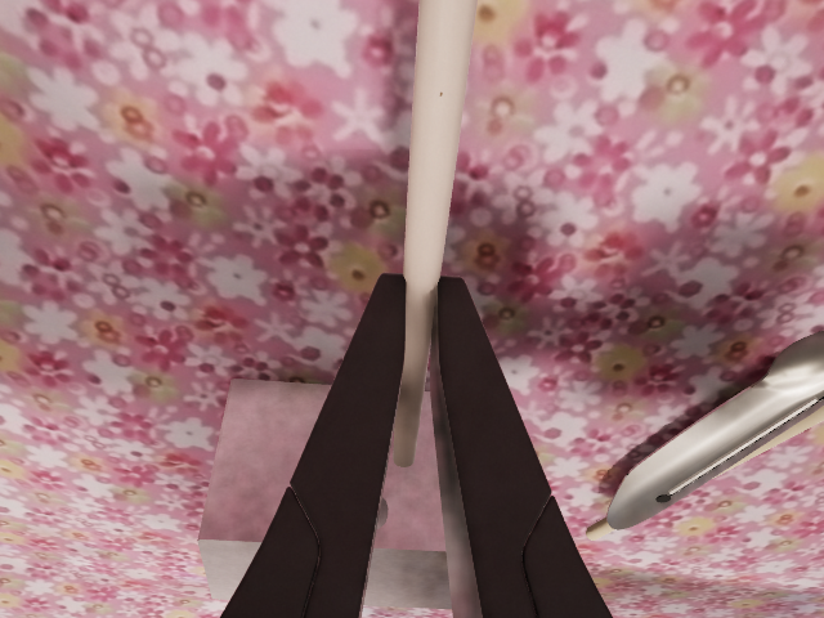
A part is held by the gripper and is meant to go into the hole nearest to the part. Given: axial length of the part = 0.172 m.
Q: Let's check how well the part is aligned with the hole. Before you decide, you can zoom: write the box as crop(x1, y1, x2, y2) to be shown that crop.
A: crop(270, 360, 490, 580)
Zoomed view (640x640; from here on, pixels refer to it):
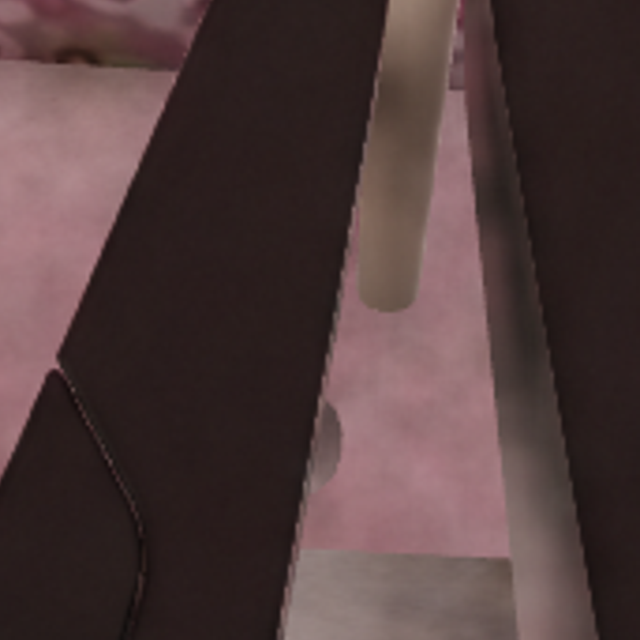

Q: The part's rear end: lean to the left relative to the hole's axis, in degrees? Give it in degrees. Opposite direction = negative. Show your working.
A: Leading end at (387, 289)
20 mm back along its center line: (403, 124)
If it were straight, that would be at (420, 126)
The difference has a component of 17.2 px to the left
At about 15.96 px/mm, that's 17.2 / 15.96 = 1.1 mm
Its rear end leans asin(1.1 / 20) = 3° that way, so its leading end points to the right
=> 3

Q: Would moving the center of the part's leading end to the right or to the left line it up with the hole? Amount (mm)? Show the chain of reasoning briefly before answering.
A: Leading end at (387, 289), hole at (283, 440)
Gap along the axis ≈ 22.4 mm
Pushed straight in, it lands at (357, 436)
Its miss has a component of 72.1 px to the right
Scale that way ≈ 12.92 px/mm
Offset = 72.1 / 12.92 = 5.6 mm
=> left, 5.6 mm

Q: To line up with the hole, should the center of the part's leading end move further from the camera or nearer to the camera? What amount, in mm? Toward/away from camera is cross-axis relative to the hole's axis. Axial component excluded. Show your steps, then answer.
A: Leading end at (387, 289), hole at (283, 440)
Gap along the axis ≈ 22.4 mm
Pushed straight in, it lands at (357, 436)
Its miss has a component of 16.5 px further from the camera
Scale that way ≈ 12.08 px/mm
Offset = 16.5 / 12.08 = 1.4 mm
=> nearer, 1.4 mm
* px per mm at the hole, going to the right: 13.0
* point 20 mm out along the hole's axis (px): (302, 309)
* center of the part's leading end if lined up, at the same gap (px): (305, 292)
